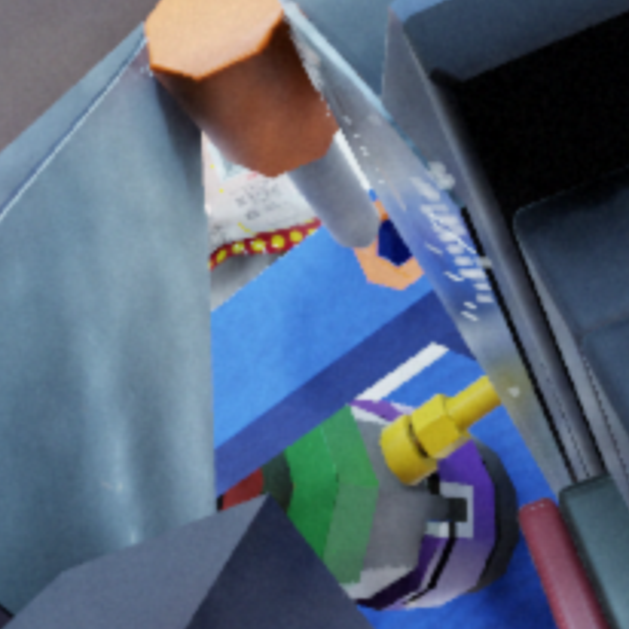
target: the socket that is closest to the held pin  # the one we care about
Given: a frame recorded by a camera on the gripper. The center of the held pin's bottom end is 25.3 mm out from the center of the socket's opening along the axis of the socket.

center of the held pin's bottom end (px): (361, 233)
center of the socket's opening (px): (396, 236)
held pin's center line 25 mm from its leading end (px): (322, 174)
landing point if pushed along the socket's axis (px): (421, 267)
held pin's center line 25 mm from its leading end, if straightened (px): (287, 190)
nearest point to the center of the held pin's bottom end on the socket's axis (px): (337, 200)

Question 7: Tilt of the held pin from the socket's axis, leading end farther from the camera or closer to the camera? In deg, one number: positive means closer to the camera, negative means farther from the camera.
-10.8

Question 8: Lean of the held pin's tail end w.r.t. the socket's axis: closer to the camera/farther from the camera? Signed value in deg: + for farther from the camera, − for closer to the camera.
-10.8

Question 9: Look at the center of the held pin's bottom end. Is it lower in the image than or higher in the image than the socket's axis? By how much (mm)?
3.0 mm lower

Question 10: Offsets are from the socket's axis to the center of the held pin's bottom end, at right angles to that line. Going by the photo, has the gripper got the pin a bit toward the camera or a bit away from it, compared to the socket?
A bit toward the camera, 9.2 mm.

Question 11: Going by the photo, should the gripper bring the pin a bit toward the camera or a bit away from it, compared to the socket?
A bit away from the camera, 9.2 mm.

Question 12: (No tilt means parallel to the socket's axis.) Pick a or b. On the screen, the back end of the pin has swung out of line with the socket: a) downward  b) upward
b
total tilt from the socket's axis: 16.3 degrees
